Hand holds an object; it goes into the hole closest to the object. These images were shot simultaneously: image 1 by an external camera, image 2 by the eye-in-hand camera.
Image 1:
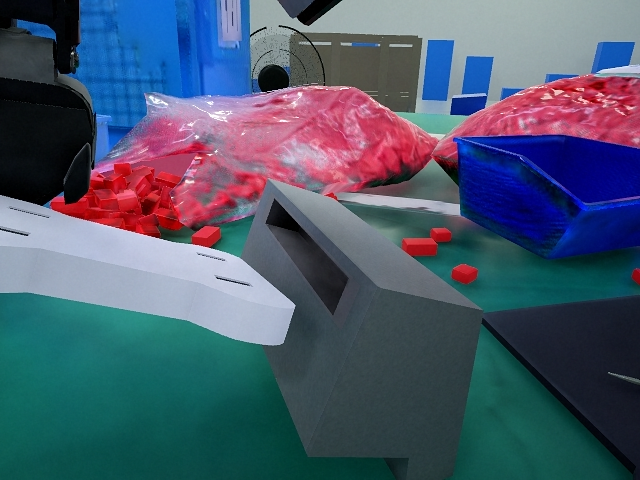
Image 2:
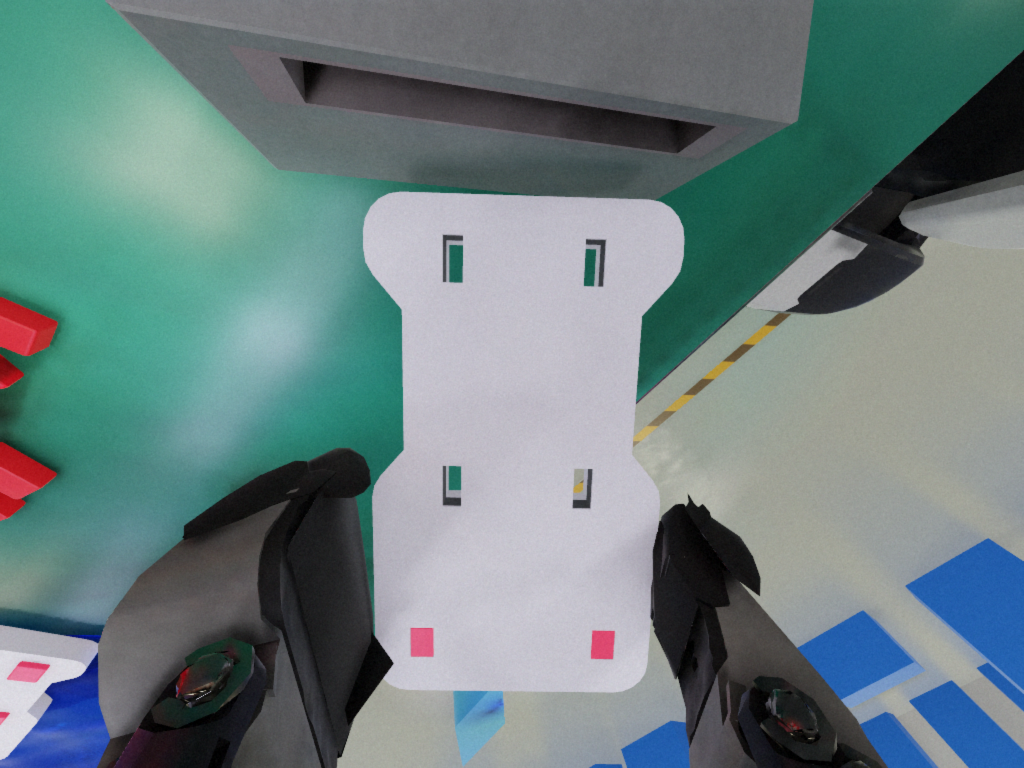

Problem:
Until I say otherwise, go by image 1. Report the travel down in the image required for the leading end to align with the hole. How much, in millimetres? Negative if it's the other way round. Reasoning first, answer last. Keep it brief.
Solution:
Leading end at [258, 291], hole at [297, 244]
Gap along the axis ≈ 9.5 mm
Pushed straight in, it lands at [285, 296]
Its miss has a component of 53.3 px down in the image
Scale that way ≈ 3.05 px/mm
Offset = 53.3 / 3.05 = 17.5 mm
Answer: -17.5

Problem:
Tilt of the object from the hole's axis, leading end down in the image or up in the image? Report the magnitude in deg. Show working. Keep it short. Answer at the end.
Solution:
Leading end at [258, 291]
50 mm back along its center line: [87, 253]
If it were straight, that would be at [85, 259]
The difference has a component of 5.9 px up in the image
At about 3.76 px/mm, that's 5.9 / 3.76 = 1.6 mm
Its back end leans asin(1.6 / 50) = 2° that way, so its leading end points down in the image
Answer: Down, 2 degrees

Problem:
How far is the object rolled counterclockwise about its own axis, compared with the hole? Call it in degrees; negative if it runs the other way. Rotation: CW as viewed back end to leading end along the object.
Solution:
12

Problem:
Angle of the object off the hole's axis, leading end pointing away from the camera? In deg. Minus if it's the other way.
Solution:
0
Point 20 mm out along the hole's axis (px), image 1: [240, 230]
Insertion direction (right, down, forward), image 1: [0.87, 0.22, 0.44]
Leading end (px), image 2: [524, 203]
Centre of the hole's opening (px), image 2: [518, 115]
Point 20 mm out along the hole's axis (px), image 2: [516, 232]
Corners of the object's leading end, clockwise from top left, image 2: [379, 190], [671, 200], [653, 214], [392, 206]
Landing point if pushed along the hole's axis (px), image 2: [525, 159]
